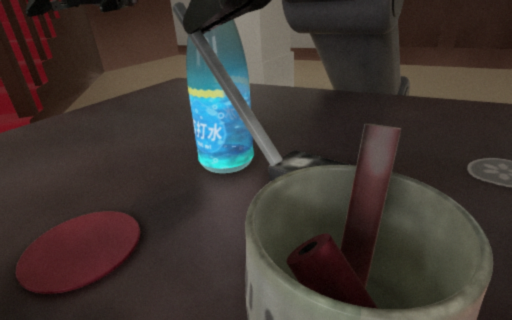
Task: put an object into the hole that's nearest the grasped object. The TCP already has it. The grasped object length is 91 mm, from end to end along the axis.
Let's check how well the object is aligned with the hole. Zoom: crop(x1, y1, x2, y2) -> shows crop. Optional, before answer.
crop(160, 50, 380, 270)
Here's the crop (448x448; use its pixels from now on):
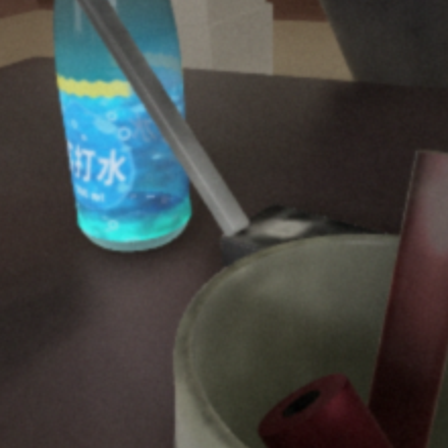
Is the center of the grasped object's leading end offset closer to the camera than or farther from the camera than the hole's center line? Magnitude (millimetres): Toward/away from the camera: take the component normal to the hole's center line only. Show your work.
Leading end at [239, 231], hole at [301, 403]
Gap along the axis ≈ 40.2 mm
Pushed straight in, it lands at [335, 379]
Its miss has a component of 1.8 px farther from the camera
Scale that way ≈ 1.26 px/mm
Offset = 1.8 / 1.26 = 1.4 mm
=> farther, 1.4 mm
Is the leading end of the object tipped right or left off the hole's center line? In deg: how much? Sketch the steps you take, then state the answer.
Leading end at [239, 231]
50 mm back along its center line: [125, 52]
If it were straight, that would be at [123, 52]
The difference has a component of 1.8 px right
At about 4.24 px/mm, that's 1.8 / 4.24 = 0.4 mm
Its rear end leans asin(0.4 / 50) = 0° that way
=> 0°
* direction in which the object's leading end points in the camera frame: [0.53, 0.84, -0.06]
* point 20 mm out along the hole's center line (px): [252, 328]
